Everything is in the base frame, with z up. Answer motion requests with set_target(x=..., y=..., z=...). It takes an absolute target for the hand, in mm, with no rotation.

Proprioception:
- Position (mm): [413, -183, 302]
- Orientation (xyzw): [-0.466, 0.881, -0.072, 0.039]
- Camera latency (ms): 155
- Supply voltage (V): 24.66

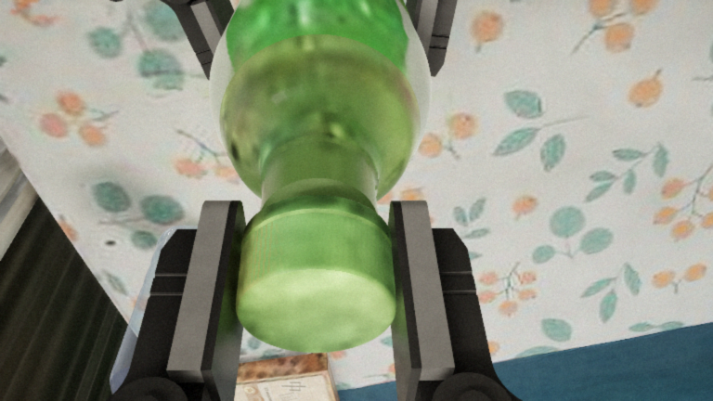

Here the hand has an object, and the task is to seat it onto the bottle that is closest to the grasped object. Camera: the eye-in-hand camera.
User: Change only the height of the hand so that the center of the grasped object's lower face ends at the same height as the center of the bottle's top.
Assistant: set_target(x=413, y=-183, z=297)
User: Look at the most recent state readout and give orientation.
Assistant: [-0.466, 0.881, -0.072, 0.039]
